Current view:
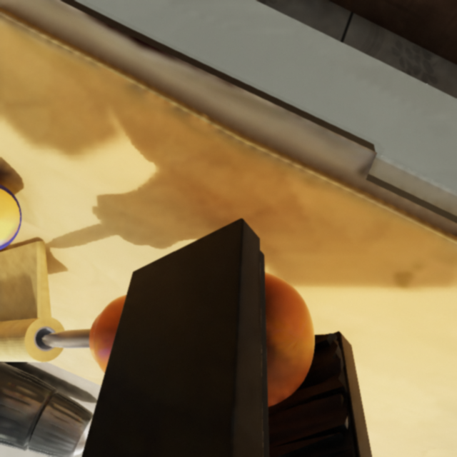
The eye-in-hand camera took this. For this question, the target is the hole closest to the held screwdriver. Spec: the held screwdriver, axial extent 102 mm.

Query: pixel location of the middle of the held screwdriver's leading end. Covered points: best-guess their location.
[42, 339]
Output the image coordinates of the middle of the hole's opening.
[45, 339]
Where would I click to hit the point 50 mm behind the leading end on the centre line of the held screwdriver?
[136, 338]
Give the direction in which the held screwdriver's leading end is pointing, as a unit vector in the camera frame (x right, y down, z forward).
[-0.74, 0.14, 0.65]
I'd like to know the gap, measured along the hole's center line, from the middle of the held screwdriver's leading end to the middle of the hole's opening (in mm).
6.9 mm
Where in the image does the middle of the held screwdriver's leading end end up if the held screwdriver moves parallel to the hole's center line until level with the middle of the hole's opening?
[32, 339]
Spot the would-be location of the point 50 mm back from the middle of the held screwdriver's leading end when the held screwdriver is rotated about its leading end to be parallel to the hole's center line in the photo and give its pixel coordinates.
[136, 335]
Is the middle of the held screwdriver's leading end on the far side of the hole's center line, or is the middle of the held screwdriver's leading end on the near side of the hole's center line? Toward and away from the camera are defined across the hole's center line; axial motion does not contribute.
near side
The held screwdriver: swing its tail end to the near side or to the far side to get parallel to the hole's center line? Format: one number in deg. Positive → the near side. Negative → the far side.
0
